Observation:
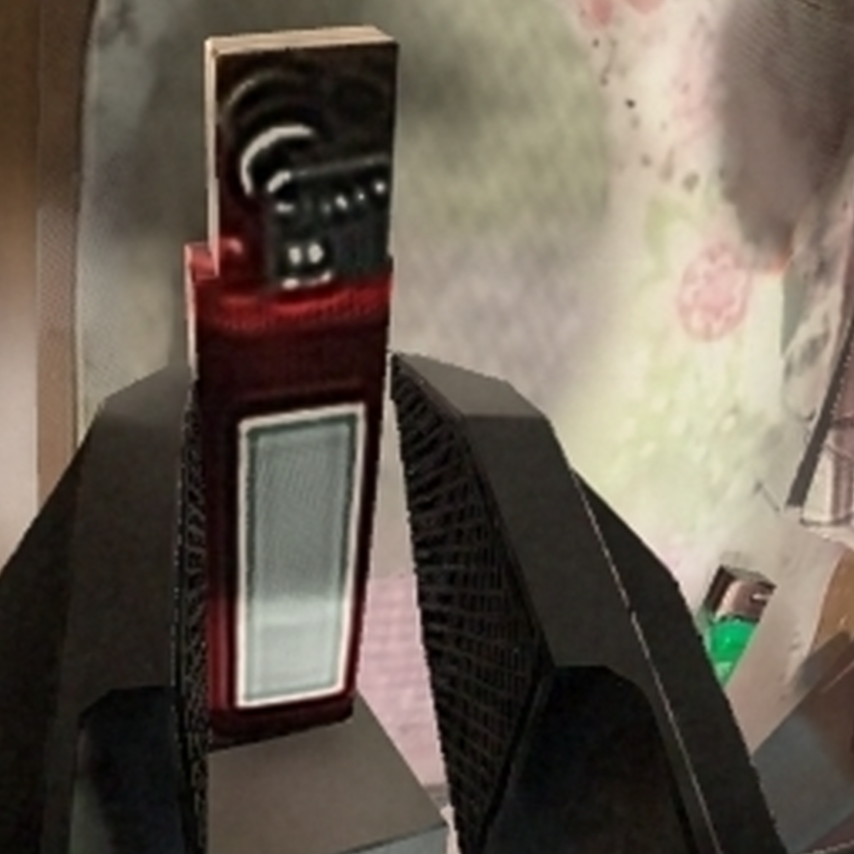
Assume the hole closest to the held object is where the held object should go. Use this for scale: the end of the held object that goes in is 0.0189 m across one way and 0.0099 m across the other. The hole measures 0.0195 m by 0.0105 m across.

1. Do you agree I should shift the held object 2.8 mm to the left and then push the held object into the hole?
No. Swing the held object's tail end 12 degrees away from the viewer, pivoting on its leading end. Turn it 8 degrees anticlockwise, as seen from its tail end. Then make that move, and guide it straight in.

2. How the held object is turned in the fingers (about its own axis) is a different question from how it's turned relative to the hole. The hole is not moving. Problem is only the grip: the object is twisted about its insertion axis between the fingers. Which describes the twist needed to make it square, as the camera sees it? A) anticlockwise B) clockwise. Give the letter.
B

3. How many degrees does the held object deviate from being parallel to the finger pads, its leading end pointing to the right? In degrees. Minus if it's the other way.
0

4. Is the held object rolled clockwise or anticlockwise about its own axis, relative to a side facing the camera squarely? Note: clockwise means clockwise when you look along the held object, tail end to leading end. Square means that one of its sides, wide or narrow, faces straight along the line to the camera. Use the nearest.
anticlockwise

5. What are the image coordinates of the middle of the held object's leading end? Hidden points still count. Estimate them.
(276, 710)

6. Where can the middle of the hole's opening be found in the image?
(255, 717)

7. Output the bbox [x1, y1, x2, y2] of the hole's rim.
[176, 681, 337, 756]

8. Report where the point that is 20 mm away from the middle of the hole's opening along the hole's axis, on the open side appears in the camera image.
(249, 594)

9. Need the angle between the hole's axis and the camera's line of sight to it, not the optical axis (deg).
51

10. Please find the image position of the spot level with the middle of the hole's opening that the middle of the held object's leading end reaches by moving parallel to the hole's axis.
(277, 718)
